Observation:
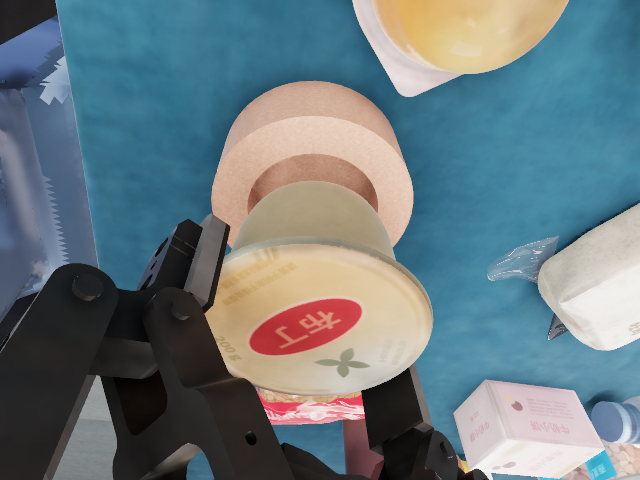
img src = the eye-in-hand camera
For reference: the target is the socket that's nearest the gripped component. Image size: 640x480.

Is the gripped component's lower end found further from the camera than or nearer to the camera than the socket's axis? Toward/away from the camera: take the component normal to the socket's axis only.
Nearer

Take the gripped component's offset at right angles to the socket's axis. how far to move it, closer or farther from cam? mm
farther, 12 mm

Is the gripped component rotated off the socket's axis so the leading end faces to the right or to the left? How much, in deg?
Right, 3°

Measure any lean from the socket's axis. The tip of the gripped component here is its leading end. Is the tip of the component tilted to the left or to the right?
The tip is tilted to the right.
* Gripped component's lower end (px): [314, 234]
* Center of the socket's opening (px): [313, 211]
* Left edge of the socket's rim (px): [247, 213]
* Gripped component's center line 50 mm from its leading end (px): [309, 334]
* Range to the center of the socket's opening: 20.4 cm
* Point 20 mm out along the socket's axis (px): [313, 238]
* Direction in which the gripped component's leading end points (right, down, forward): [0.02, -0.65, 0.76]
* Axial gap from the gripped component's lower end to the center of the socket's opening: 32 mm
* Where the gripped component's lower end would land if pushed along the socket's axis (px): [313, 190]
